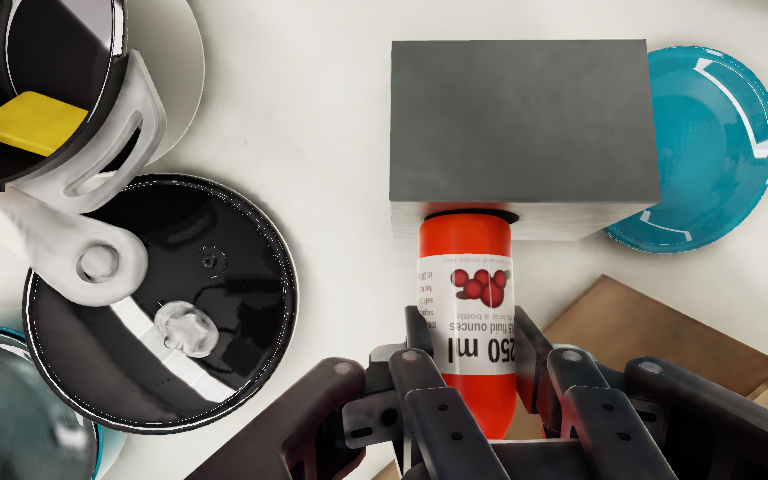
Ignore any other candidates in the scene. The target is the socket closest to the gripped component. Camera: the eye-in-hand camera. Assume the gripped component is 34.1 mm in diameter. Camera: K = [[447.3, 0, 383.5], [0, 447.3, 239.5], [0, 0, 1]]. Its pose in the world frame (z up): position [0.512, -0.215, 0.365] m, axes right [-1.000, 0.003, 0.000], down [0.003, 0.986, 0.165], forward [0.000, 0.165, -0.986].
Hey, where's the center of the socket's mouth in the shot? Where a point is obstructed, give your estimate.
(470, 220)
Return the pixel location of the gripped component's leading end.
(463, 221)
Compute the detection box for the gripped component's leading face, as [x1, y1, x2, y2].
[420, 211, 507, 230]
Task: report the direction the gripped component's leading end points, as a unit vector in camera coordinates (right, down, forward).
[0.01, -0.98, 0.18]
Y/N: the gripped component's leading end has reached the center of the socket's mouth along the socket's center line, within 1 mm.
yes
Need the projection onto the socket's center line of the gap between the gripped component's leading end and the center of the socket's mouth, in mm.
0.6 mm
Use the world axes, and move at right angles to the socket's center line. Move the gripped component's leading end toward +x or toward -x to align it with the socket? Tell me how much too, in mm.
-x, 2.6 mm
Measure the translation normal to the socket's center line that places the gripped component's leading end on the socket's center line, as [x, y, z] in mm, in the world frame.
[-2.6, -0.1, 0.5]
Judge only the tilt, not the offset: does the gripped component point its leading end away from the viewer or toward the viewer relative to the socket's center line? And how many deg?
0.0 deg
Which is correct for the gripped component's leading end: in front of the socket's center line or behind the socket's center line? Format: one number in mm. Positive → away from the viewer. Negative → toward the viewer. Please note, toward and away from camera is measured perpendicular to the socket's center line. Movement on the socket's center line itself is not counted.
0.1
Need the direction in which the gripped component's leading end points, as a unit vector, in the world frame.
[-0.02, -0.94, -0.34]
